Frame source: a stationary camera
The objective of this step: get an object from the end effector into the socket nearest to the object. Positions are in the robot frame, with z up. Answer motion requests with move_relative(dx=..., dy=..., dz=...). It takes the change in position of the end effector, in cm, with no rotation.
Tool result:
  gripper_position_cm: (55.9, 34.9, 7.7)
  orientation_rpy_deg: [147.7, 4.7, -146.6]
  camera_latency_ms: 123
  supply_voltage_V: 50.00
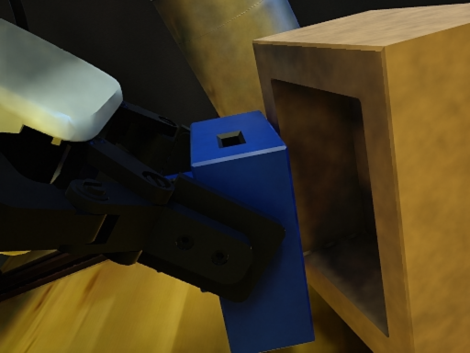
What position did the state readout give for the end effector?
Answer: (55.9, 34.9, 7.7)
